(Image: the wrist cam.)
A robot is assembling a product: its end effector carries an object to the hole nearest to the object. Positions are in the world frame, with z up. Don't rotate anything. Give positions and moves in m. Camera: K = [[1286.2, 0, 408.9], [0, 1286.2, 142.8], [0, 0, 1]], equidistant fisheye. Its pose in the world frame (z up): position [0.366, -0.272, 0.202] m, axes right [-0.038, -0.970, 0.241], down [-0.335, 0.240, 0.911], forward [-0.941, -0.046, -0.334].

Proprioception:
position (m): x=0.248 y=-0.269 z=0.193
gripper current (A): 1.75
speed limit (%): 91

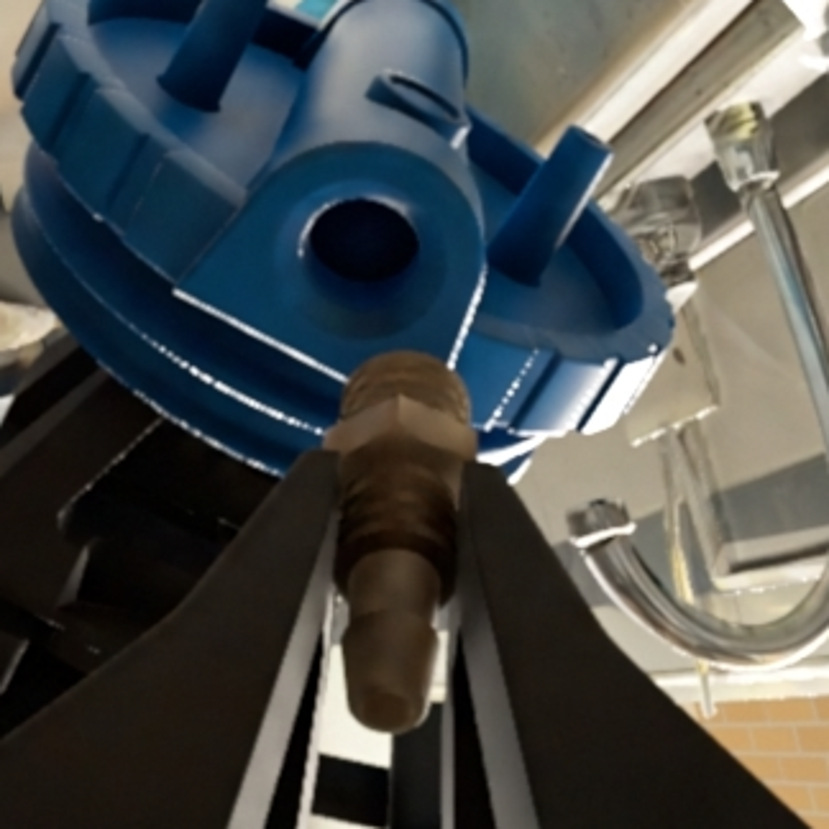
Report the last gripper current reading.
1.75 A
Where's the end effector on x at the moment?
0.248 m
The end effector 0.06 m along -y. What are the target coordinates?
x=0.248 y=-0.329 z=0.193
